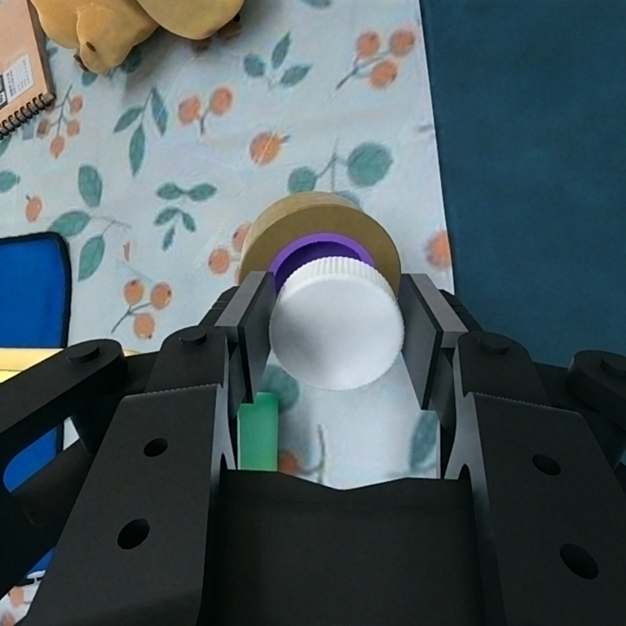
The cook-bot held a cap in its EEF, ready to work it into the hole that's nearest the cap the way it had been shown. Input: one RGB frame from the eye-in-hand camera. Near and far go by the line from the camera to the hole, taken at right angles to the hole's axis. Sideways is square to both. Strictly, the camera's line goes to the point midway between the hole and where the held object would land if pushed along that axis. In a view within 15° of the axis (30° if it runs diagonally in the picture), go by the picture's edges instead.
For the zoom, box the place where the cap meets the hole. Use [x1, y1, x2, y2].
[250, 160, 460, 370]
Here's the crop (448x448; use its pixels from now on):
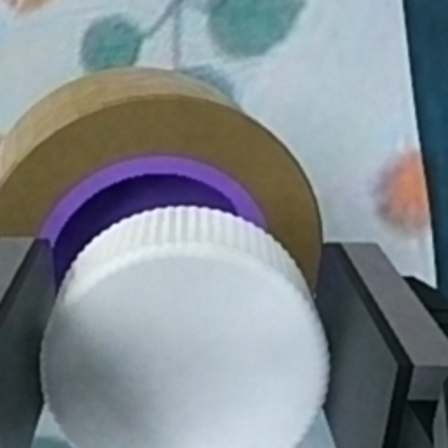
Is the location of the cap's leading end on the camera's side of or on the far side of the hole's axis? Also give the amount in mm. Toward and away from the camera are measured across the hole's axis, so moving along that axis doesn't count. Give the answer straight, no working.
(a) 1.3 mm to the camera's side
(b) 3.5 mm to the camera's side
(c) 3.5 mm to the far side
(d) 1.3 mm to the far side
b
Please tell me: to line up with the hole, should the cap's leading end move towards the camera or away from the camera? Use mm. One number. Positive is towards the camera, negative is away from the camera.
-3.5
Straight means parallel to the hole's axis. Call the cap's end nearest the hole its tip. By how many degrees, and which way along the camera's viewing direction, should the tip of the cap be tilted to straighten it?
7° toward the camera
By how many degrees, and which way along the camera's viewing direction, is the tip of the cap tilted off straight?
7° away from the camera
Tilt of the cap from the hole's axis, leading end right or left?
right
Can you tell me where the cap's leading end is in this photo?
(182, 329)
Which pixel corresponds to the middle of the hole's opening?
(154, 276)
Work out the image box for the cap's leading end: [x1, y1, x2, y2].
[55, 206, 313, 435]
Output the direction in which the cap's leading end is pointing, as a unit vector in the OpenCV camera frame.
[0.06, -0.44, 0.90]
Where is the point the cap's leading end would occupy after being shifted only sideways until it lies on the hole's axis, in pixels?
(182, 349)
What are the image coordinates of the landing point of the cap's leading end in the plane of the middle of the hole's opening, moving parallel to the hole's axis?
(153, 259)
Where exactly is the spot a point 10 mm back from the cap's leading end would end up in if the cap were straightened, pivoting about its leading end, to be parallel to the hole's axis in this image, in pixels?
(196, 363)
